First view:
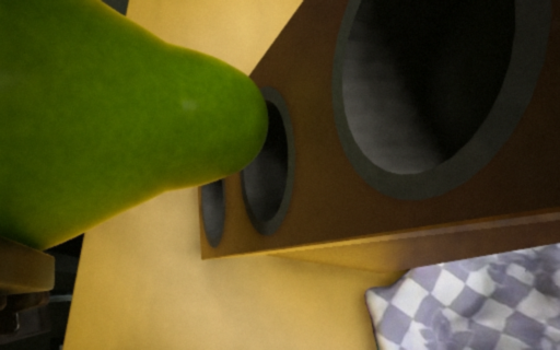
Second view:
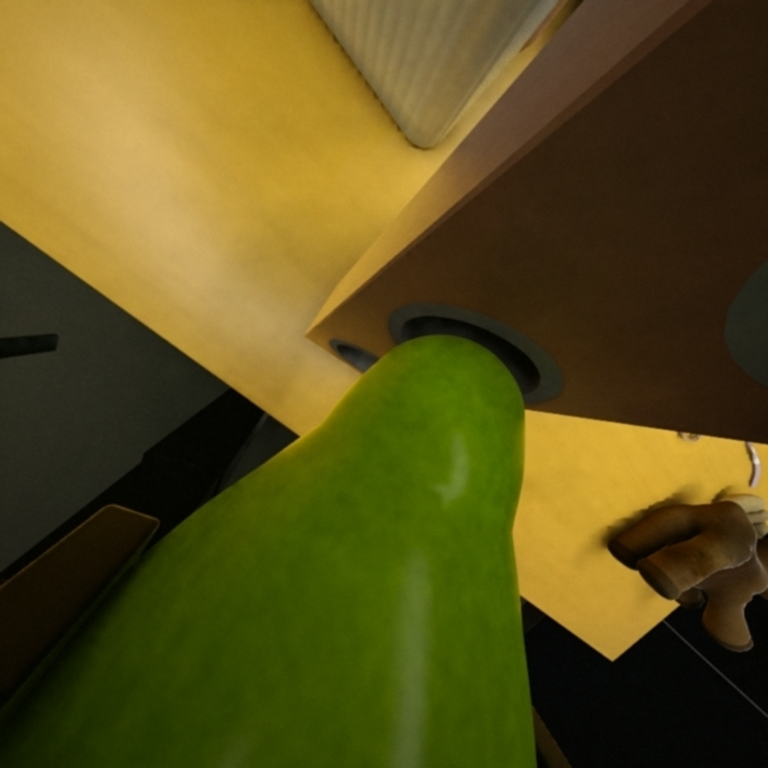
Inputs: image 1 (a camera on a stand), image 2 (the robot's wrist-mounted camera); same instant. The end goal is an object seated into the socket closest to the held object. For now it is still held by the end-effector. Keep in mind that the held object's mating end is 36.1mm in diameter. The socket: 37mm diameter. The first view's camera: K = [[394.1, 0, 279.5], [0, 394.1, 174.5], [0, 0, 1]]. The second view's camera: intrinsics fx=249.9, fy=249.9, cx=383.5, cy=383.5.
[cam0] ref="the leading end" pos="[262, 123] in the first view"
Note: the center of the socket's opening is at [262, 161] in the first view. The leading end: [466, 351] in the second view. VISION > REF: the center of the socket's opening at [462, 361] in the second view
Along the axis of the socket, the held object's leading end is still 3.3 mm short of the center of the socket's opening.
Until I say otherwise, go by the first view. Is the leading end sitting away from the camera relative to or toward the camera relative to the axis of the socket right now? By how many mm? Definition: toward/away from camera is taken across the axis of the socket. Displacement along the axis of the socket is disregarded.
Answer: 7.5 mm toward
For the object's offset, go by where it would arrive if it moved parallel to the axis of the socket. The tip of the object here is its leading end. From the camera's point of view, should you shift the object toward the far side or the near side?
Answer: The far side
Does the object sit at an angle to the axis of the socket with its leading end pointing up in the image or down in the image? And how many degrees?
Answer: 0°
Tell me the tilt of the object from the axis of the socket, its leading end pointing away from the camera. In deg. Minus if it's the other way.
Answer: 0
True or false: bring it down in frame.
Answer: True
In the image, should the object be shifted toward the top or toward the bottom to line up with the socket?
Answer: Toward the bottom
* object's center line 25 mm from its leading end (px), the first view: [172, 119]
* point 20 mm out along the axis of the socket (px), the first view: [197, 160]
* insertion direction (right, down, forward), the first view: [0.91, 0.00, 0.40]
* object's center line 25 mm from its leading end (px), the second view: [413, 459]
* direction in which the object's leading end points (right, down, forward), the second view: [0.47, -0.86, 0.19]
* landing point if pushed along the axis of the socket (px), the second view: [473, 338]
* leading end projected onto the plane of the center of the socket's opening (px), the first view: [273, 124]
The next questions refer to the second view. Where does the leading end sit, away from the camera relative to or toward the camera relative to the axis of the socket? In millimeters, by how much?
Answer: 13.4 mm toward
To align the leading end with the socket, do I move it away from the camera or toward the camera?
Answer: away
